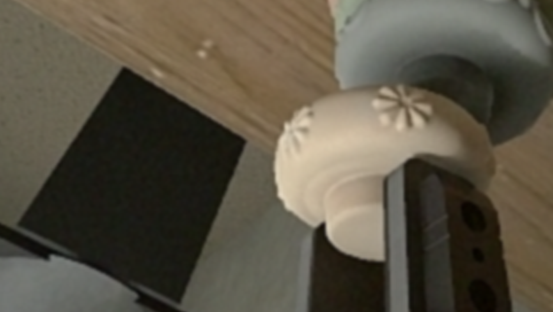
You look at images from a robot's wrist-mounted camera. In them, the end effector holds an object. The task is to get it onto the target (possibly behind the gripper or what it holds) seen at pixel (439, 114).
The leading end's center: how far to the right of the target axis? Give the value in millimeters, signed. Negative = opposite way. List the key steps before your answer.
Leading end at [382, 142], target at [439, 114]
Gap along the axis ≈ 12.1 mm
Pushed straight on, it lands at [389, 108]
Its miss has a component of 50.4 px to the left
Scale that way ≈ 3.84 px/mm
Offset = 50.4 / 3.84 = 13.1 mm
Answer: -13.1

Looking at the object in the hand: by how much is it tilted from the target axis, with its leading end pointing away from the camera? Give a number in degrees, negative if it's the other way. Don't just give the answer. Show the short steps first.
Leading end at [382, 142]
20 mm back along its center line: [382, 211]
If it were straight, that would be at [369, 205]
The difference has a component of 4.9 px further from the camera
At about 2.59 px/mm, that's 4.9 / 2.59 = 1.9 mm
Its tail end leans asin(1.9 / 20) = 5° that way, so its leading end points nearer to the camera
Answer: -5

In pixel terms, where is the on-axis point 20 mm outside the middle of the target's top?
[431, 172]

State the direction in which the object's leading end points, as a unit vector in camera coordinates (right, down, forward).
[0.04, -0.78, 0.62]
